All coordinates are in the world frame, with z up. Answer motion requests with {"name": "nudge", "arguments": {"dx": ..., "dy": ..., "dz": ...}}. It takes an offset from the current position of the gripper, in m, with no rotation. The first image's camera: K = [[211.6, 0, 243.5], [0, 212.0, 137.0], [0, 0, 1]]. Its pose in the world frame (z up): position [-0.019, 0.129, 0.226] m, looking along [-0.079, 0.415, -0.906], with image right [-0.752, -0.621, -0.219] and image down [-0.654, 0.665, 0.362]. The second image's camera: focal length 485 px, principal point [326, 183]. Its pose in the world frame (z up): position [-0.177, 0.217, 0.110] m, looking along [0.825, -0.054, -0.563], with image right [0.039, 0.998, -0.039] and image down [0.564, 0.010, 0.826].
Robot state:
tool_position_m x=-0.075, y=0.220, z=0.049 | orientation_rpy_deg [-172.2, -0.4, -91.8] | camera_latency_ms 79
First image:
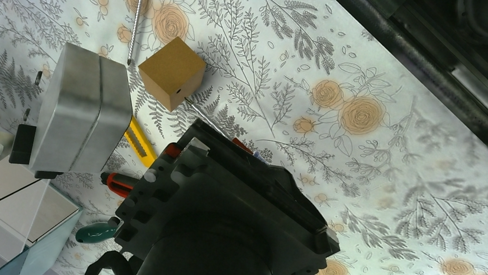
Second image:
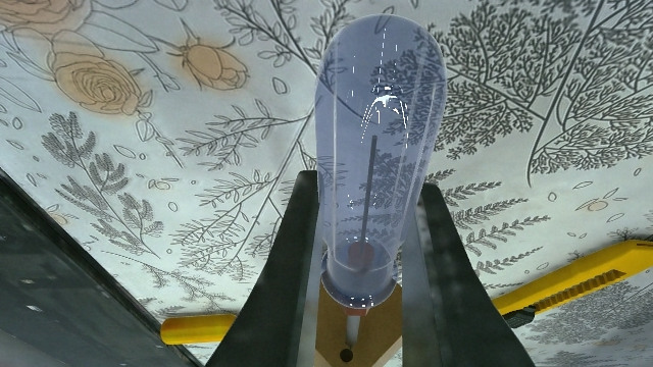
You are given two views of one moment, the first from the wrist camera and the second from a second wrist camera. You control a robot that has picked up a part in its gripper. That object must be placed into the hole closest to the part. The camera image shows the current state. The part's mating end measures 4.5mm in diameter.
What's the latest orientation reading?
[-172.2, -0.4, -91.8]
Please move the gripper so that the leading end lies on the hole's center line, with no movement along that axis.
{"name": "nudge", "arguments": {"dx": 0.000, "dy": -0.001, "dz": 0.002}}
